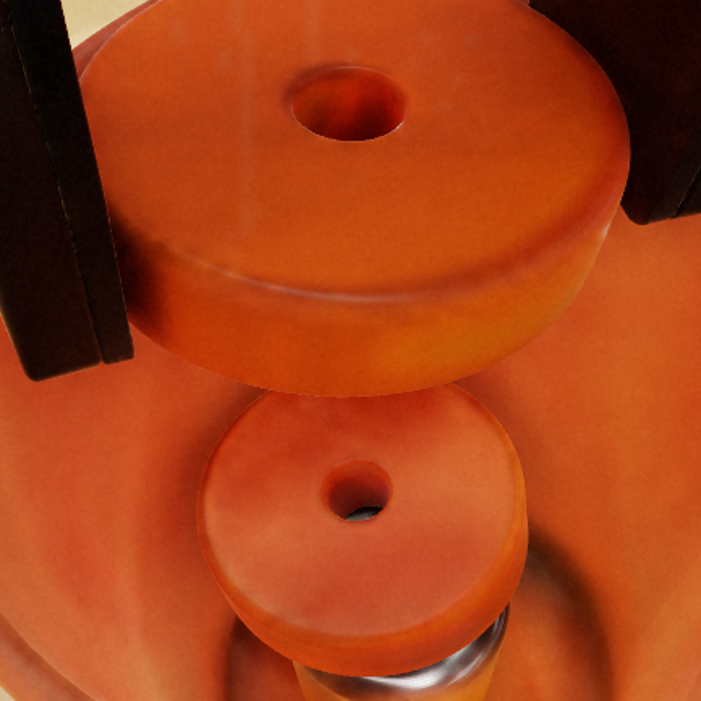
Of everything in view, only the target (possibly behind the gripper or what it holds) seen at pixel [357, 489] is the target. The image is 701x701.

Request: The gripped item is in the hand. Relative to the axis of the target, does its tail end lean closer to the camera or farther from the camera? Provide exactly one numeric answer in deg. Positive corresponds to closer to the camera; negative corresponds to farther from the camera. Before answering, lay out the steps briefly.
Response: Leading end at (337, 212)
10 mm back along its center line: (340, 93)
If it were straight, that would be at (326, 105)
The difference has a component of 11.2 px farther from the camera
At about 10.52 px/mm, that's 11.2 / 10.52 = 1.1 mm
Its tail end leans asin(1.1 / 10) = 6° that way, so its leading end points closer to the camera
Final answer: -6
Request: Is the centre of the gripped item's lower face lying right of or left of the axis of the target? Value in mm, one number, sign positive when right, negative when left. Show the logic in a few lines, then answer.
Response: Leading end at (337, 212), target at (357, 489)
Gap along the axis ≈ 44.2 mm
Pushed straight on, it lands at (365, 491)
Its miss has a component of 7.3 px right
Scale that way ≈ 8.89 px/mm
Offset = 7.3 / 8.89 = 0.8 mm
Final answer: 0.8
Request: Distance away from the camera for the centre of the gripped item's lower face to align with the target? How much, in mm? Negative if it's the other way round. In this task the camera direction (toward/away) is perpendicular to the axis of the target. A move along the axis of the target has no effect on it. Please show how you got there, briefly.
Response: Leading end at (337, 212), target at (357, 489)
Gap along the axis ≈ 44.2 mm
Pushed straight on, it lands at (365, 491)
Its miss has a component of 2.5 px closer to the camera
Scale that way ≈ 7.82 px/mm
Offset = 2.5 / 7.82 = 0.3 mm
Final answer: 0.3
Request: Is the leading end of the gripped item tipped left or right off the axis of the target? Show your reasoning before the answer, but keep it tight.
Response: Leading end at (337, 212)
10 mm back along its center line: (340, 93)
If it were straight, that would be at (326, 105)
The difference has a component of 15.1 px right
At about 15.16 px/mm, that's 15.1 / 15.16 = 1.0 mm
Its tail end leans asin(1.0 / 10) = 6° that way, so its leading end points left
Final answer: left
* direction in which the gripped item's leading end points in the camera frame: [0.01, 0.57, 0.82]
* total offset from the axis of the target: 0.9 mm
